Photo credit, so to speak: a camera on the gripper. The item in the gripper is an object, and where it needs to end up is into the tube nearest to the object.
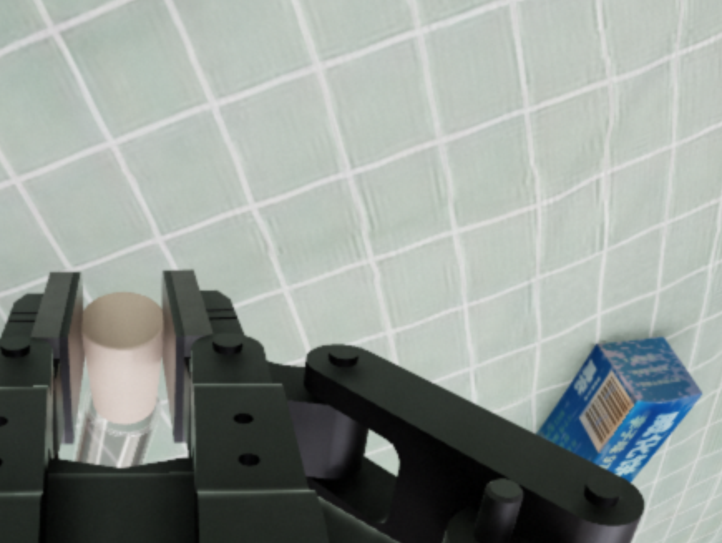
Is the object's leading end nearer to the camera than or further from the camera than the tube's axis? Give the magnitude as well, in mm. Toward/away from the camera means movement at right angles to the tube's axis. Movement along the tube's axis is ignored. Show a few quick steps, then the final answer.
Leading end at [124, 401], tube at [123, 403]
Gap along the axis ≈ 3.0 mm
Pushed straight in, it lands at [122, 408]
Its miss has a component of 5.0 px nearer to the camera
Scale that way ≈ 3.08 px/mm
Offset = 5.0 / 3.08 = 1.6 mm
Final answer: 1.6 mm nearer
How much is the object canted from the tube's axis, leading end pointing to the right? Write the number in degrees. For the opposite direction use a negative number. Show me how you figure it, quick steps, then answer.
Leading end at [124, 401]
20 mm back along its center line: [123, 344]
If it were straight, that would be at [138, 345]
The difference has a component of 15.6 px to the left
At about 4.43 px/mm, that's 15.6 / 4.43 = 3.5 mm
Its back end leans asin(3.5 / 20) = 10° that way, so its leading end points to the right
Final answer: +10
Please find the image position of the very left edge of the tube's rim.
[89, 394]
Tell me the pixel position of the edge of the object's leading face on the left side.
[93, 396]
